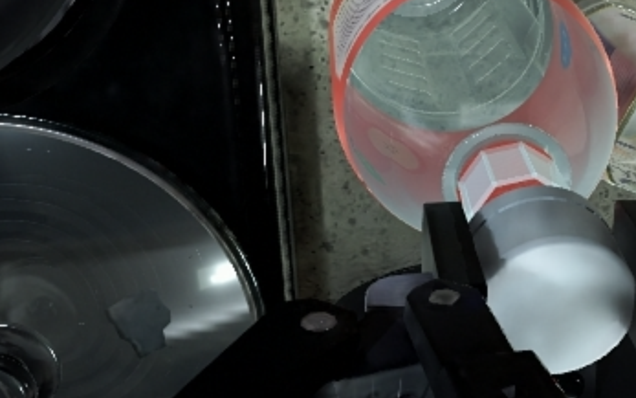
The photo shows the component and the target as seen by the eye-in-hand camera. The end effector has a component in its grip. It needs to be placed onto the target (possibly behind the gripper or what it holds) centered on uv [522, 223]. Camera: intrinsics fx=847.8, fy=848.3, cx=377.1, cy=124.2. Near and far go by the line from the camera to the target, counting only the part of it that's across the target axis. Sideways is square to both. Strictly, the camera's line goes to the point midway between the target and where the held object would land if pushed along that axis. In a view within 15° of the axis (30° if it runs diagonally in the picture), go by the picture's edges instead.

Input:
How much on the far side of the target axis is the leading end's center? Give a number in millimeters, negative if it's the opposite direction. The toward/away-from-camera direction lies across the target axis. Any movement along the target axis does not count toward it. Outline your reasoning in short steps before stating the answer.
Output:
Leading end at [533, 252], target at [522, 223]
Gap along the axis ≈ 21.4 mm
Pushed straight on, it lands at [514, 202]
Its miss has a component of 22.3 px to the near side
Scale that way ≈ 3.83 px/mm
Offset = 22.3 / 3.83 = 5.8 mm
So: -5.8
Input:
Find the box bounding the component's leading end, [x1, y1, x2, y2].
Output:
[457, 184, 610, 315]
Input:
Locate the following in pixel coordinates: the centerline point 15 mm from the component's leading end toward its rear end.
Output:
[550, 295]
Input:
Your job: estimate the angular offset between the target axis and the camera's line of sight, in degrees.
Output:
31
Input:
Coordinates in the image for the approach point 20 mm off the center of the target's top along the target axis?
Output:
[541, 271]
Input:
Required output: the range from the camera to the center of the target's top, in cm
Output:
19.8 cm
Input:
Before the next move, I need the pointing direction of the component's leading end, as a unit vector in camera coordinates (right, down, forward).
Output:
[-0.04, -0.40, 0.92]
